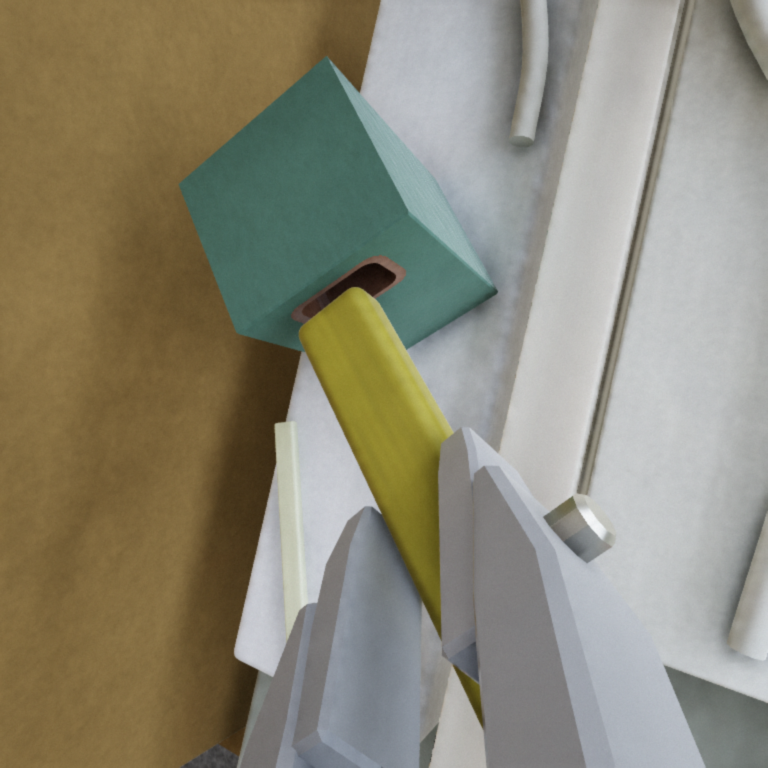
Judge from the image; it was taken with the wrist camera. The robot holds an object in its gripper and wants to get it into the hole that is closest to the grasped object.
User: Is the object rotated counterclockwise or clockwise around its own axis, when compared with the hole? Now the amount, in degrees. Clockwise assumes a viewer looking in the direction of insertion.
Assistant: 2° clockwise

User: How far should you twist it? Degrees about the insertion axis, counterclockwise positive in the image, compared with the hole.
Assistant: +2

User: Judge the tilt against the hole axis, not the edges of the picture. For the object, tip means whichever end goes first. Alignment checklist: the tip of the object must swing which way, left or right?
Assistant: right

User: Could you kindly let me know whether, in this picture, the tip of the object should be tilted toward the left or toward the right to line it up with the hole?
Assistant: The tip should be tilted toward the right.

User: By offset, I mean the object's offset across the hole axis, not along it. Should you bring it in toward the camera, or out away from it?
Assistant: Out away from it

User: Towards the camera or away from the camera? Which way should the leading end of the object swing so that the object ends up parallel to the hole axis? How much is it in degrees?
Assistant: 11° towards

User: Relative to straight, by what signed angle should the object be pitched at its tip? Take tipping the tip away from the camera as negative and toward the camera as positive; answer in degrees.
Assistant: +11°

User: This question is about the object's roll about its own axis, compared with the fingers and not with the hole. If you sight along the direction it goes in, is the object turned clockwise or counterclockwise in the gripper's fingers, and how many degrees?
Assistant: Clockwise, 8 degrees

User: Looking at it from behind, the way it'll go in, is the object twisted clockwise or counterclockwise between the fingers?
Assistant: clockwise
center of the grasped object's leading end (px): (335, 313)
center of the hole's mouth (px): (349, 294)
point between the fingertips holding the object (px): (429, 496)
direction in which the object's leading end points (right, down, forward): [-0.41, -0.78, 0.48]
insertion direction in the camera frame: [-0.40, -0.87, 0.30]
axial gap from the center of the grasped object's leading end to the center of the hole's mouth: 6.0 mm
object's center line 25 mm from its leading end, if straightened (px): (378, 407)
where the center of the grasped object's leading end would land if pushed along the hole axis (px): (325, 291)
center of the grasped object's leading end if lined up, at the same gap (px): (359, 315)
